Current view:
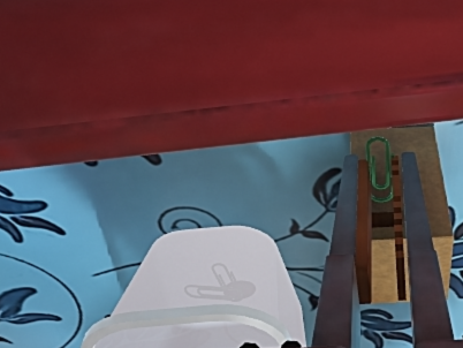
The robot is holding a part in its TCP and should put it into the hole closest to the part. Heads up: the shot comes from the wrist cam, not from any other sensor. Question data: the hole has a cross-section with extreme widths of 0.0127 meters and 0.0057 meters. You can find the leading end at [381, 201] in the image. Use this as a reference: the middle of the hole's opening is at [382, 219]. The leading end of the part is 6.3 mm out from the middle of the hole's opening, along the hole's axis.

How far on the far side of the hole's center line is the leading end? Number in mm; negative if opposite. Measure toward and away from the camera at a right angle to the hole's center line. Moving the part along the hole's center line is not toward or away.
1.9

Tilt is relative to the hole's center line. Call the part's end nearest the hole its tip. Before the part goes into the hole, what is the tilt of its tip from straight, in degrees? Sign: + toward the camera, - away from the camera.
-3.8°

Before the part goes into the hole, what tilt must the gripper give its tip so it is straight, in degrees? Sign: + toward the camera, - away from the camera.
+3.8°

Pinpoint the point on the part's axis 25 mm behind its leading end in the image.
[380, 147]

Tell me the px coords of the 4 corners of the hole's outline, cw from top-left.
[362, 213], [402, 211], [403, 226], [362, 228]

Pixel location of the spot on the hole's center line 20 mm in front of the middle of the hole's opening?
[382, 175]

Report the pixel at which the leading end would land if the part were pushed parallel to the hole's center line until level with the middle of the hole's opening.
[381, 214]

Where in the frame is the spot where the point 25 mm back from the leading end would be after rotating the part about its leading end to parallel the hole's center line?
[380, 143]
